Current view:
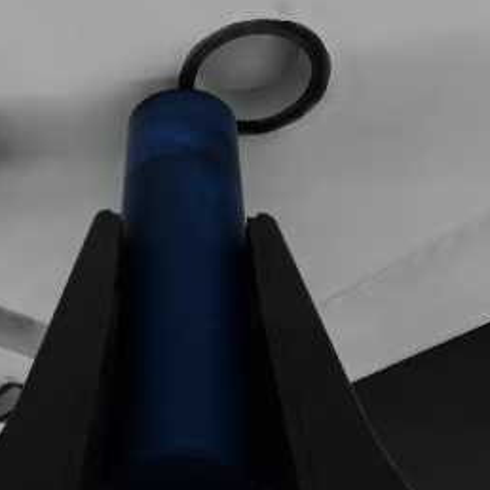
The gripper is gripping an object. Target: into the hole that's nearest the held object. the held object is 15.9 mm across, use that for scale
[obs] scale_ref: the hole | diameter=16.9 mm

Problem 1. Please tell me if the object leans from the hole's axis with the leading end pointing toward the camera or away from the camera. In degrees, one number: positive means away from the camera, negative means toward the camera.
+1

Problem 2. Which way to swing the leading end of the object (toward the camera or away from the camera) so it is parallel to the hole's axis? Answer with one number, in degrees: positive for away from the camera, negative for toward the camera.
-1

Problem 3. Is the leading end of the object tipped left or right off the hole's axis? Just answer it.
right

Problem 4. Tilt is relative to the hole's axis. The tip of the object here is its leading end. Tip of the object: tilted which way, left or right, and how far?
3° to the right

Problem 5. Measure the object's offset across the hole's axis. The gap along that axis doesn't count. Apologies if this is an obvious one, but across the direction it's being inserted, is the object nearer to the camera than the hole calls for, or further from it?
further

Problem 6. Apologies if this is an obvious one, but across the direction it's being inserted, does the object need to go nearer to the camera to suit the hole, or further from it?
nearer

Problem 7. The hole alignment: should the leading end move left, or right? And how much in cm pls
right, 1.12 cm
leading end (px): (181, 127)
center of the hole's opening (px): (252, 81)
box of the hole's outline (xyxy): [194, 34, 312, 123]
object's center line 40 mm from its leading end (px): (183, 388)
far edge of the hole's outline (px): (256, 123)
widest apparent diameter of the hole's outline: 119 px
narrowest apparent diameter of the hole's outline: 87 px
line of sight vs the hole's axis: 41°
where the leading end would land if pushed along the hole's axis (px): (179, 106)
